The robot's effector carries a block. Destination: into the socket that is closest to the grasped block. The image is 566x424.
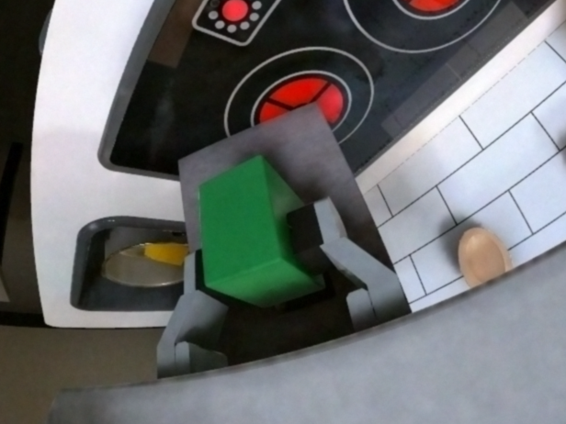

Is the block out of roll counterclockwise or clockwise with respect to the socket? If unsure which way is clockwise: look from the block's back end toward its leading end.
Clockwise
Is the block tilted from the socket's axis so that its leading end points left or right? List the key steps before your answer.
Leading end at (285, 254)
30 mm back along its center line: (244, 225)
If it were straight, that would be at (258, 226)
The difference has a component of 14.9 px left
At about 2.97 px/mm, that's 14.9 / 2.97 = 5.0 mm
Its back end leans asin(5.0 / 30) = 10° that way, so its leading end points right
Answer: Right
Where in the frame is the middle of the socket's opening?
(294, 265)
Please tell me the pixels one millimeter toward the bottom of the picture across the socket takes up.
2.2
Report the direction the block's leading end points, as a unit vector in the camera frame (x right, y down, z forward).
[0.41, 0.43, 0.80]
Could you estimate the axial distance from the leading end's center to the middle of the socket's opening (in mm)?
17.3 mm
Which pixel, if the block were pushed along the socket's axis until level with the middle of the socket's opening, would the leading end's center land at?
(295, 265)
